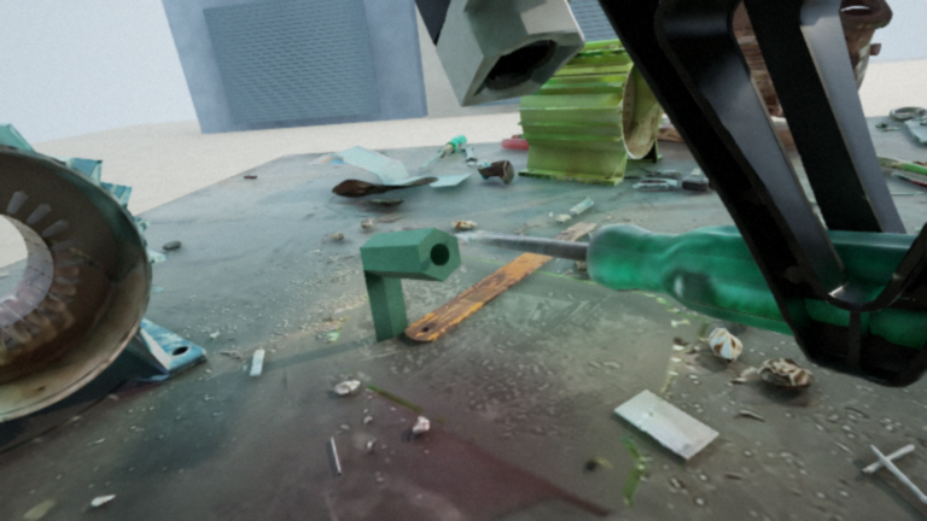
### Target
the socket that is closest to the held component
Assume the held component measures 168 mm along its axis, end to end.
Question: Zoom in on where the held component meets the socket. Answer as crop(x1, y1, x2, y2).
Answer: crop(390, 170, 520, 300)
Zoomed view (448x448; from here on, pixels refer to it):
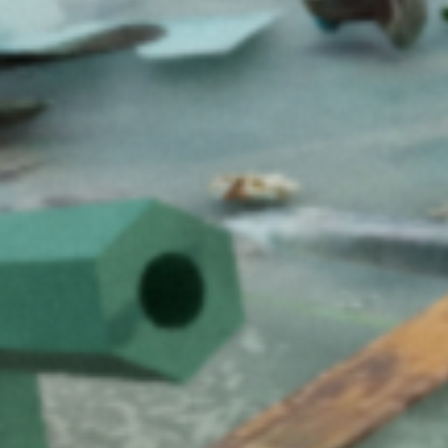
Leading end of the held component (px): [230, 221]
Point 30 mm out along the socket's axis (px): [318, 289]
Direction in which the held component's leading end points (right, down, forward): [-0.50, -0.12, 0.86]
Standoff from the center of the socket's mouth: 2 mm
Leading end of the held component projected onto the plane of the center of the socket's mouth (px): [220, 222]

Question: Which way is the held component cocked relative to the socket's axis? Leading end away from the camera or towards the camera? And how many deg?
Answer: Away, 3.8 degrees

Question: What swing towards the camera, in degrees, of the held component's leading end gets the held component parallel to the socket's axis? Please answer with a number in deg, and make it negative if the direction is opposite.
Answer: +3.8

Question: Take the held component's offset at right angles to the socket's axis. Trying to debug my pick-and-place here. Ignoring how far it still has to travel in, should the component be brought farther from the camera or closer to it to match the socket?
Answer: Closer

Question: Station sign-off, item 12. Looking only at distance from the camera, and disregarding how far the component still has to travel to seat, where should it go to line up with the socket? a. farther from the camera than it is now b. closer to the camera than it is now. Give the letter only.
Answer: b

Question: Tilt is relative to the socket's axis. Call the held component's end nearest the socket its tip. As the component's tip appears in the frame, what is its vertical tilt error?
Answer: Tip tilted up

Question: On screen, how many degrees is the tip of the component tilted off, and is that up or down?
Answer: 6.2°, up
